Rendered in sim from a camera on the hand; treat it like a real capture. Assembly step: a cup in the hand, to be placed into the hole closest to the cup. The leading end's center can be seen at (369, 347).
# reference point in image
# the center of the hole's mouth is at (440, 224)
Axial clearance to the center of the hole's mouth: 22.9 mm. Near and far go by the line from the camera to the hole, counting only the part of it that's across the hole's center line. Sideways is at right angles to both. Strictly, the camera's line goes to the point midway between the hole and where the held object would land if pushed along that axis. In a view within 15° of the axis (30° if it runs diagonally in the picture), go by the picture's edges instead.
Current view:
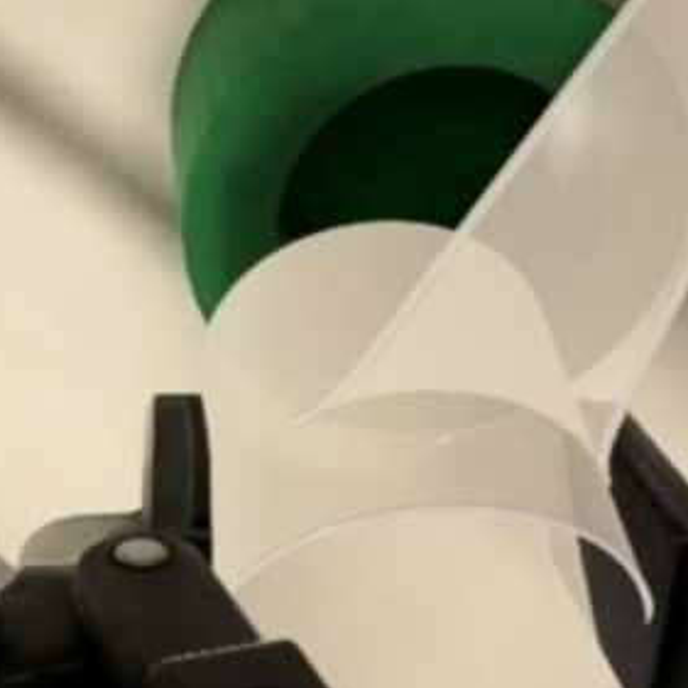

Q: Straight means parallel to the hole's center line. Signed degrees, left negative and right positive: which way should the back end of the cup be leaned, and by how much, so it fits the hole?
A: +6°
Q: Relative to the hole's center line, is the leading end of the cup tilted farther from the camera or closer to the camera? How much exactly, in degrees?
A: 9° closer
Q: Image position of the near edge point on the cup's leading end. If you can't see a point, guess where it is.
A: (314, 225)
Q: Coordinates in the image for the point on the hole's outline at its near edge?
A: (388, 80)
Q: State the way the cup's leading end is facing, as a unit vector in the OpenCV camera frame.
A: [-0.04, -0.70, 0.72]
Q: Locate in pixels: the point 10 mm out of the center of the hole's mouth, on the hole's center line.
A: (455, 258)
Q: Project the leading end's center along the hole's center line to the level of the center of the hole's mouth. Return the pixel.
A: (342, 262)
